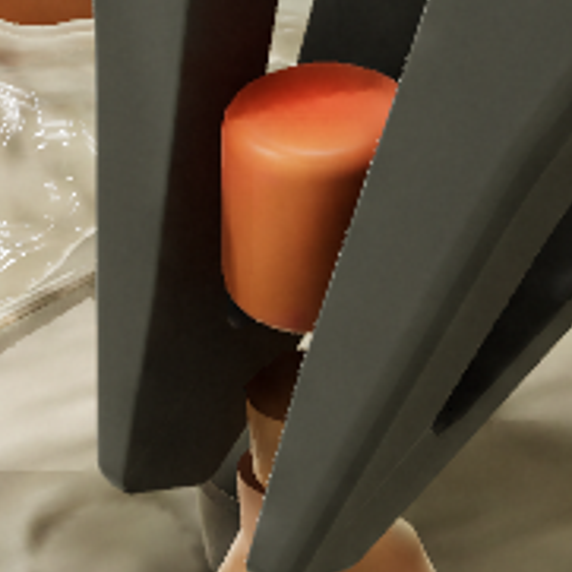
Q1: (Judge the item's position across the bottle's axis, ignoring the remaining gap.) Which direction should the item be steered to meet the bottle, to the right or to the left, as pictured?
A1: It should be steered to the left.

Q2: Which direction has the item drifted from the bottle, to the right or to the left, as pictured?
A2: It has drifted to the right.

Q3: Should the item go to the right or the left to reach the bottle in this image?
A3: The left

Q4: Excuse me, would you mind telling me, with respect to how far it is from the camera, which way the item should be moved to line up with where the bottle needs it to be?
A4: Farther from the camera

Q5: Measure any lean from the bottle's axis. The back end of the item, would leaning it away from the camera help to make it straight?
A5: Yes

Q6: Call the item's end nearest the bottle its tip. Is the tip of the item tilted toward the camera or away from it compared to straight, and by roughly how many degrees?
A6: Away from the camera, 4°

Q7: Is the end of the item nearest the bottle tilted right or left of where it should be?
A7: left

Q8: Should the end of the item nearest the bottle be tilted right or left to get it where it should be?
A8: right
